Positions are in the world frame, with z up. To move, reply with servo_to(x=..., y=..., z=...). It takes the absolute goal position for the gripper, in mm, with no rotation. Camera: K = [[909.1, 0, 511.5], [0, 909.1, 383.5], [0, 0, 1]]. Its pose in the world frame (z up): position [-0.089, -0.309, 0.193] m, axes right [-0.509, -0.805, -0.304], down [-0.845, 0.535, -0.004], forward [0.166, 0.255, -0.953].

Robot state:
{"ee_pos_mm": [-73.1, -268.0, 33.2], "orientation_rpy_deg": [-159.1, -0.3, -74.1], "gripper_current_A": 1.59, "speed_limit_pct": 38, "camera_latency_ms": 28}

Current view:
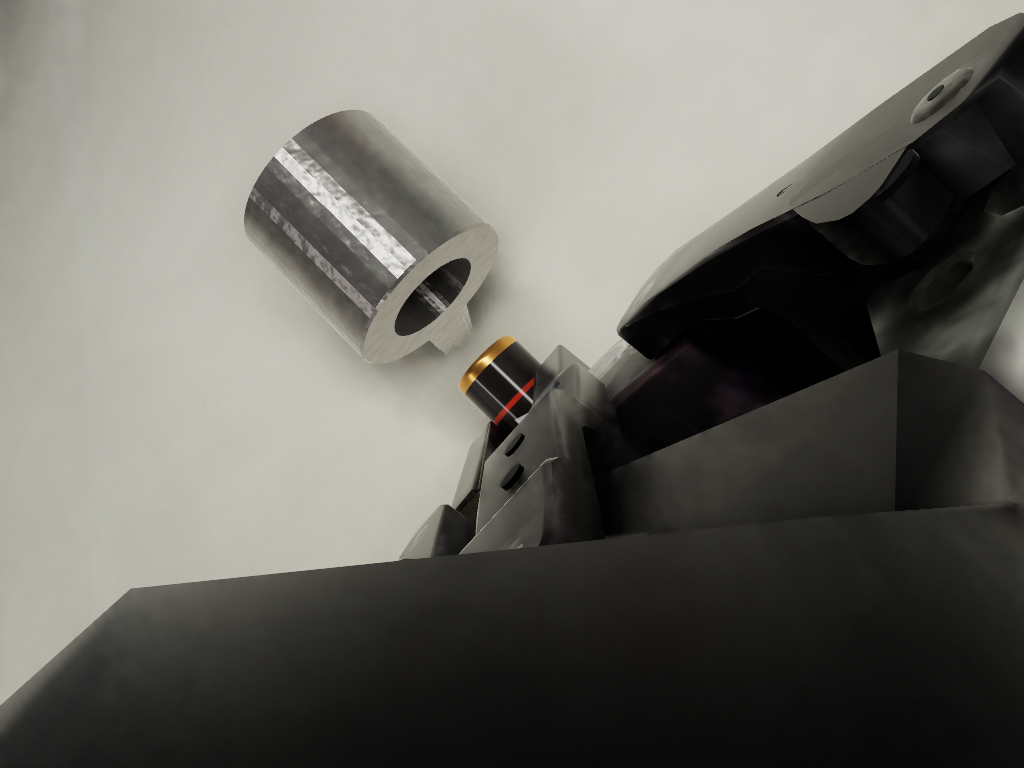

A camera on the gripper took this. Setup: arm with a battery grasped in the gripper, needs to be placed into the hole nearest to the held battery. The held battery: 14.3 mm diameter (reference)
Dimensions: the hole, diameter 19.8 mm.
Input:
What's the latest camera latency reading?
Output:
28 ms
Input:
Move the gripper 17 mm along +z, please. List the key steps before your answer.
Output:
Now at [-73.1, -268.0, 33.2]
Move by [0.0, 0.0, 17.0]
x: -73.1 + 0.0 = -73.1
y: -268.0 + 0.0 = -268.0
z: 33.2 + 17.0 = 50.2
So: servo_to(x=-73.1, y=-268.0, z=50.2)
